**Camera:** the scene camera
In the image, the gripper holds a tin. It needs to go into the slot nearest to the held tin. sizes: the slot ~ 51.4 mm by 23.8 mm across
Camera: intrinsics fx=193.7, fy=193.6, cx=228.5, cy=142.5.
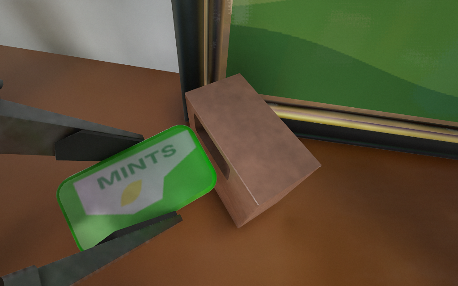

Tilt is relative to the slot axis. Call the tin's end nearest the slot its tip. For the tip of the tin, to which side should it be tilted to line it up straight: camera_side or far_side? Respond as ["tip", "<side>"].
["tip", "far_side"]
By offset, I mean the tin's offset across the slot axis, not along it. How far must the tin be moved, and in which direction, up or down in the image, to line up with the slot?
2.2 mm up
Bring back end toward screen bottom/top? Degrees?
Toward screen top, 2°
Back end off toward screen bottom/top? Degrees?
Toward screen bottom, 2°
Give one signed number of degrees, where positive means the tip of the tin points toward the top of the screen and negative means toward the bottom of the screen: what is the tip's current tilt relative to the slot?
2
